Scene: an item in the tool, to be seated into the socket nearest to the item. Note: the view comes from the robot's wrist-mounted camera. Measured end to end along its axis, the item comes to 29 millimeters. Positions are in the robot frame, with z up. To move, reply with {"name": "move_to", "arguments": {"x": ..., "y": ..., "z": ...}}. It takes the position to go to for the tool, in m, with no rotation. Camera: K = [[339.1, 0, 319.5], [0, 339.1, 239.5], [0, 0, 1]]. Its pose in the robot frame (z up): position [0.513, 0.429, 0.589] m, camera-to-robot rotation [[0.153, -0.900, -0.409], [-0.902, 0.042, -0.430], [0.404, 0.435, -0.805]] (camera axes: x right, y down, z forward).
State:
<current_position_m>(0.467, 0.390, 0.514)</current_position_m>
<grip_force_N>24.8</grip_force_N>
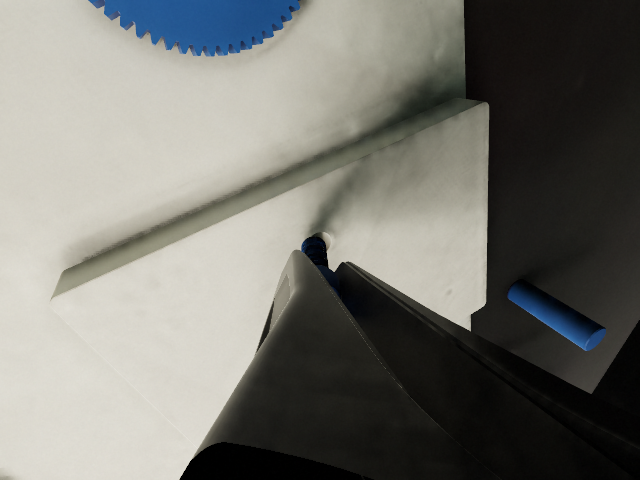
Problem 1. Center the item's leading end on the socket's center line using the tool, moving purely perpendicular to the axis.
{"name": "move_to", "arguments": {"x": 0.466, "y": 0.386, "z": 0.514}}
